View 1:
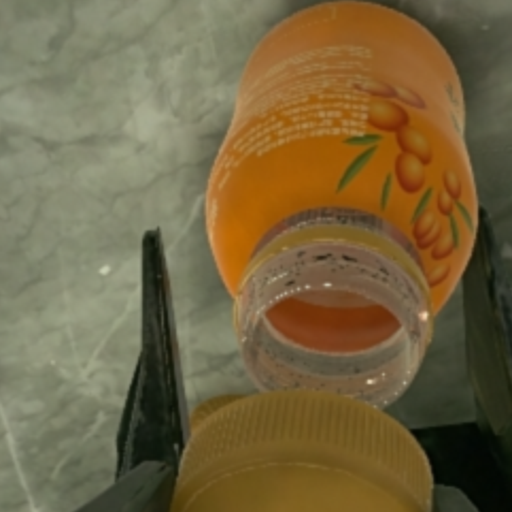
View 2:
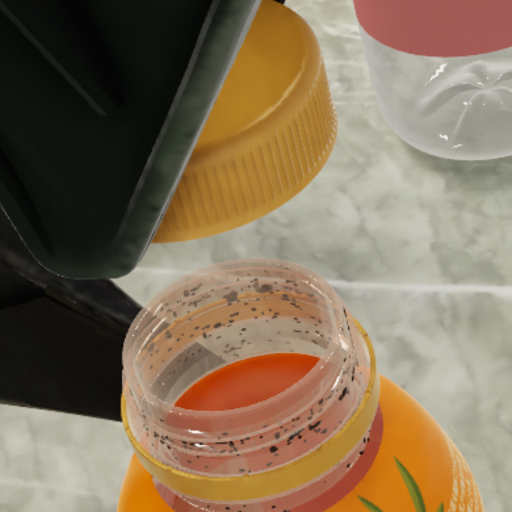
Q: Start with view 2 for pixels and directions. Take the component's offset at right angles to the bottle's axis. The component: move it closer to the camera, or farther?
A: Closer
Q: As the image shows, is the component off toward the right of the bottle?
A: Yes
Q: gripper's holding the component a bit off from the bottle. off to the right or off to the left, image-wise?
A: to the right
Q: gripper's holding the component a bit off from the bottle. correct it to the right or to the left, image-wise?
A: to the left
